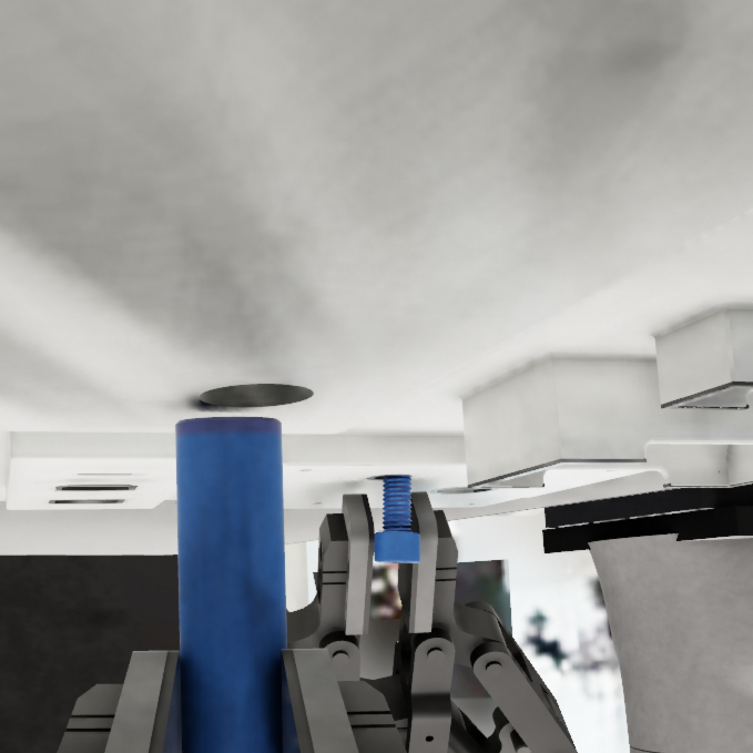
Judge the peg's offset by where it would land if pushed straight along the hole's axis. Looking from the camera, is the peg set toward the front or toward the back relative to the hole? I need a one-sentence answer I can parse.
It is set toward the back.
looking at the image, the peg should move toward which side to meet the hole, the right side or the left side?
the right side
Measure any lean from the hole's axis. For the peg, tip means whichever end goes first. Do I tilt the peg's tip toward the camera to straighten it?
No.
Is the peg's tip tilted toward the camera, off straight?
Yes.
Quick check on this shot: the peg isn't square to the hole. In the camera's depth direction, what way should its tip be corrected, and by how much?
Away from the camera, 6°
